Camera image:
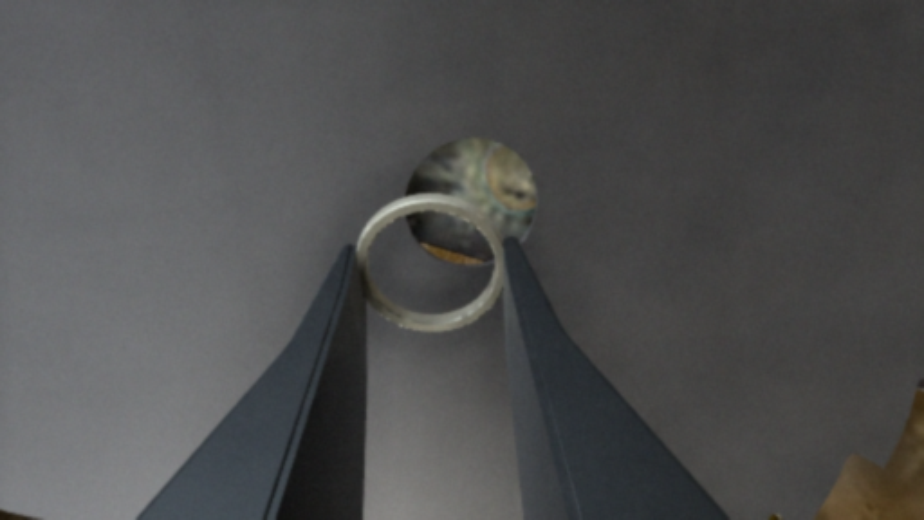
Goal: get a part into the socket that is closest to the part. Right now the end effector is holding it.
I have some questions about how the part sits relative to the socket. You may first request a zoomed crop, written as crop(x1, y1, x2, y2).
crop(250, 80, 650, 480)
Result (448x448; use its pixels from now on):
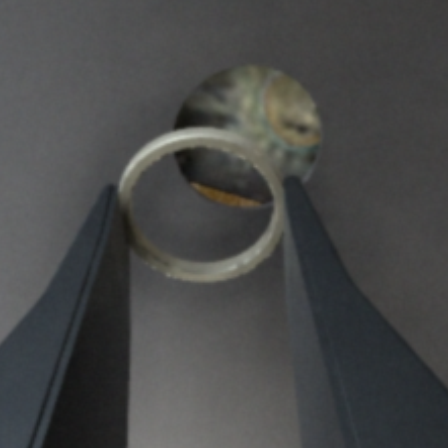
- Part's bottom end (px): (203, 204)
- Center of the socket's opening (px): (248, 141)
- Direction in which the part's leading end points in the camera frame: [-0.02, -0.50, 0.87]
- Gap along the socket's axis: 17 mm
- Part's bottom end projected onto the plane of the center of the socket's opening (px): (200, 174)

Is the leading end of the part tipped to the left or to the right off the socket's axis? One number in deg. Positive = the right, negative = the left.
6

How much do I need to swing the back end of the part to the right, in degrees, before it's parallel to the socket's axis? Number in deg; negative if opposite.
6

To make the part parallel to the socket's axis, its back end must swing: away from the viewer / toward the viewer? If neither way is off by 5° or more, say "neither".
Toward

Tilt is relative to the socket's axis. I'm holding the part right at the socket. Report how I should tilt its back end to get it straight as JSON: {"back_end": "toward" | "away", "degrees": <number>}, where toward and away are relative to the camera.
{"back_end": "toward", "degrees": 7}

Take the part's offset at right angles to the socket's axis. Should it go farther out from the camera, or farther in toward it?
Farther in toward the camera, 5 mm.

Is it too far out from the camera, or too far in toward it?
Too far out from the camera, 5 mm.
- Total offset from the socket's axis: 12 mm
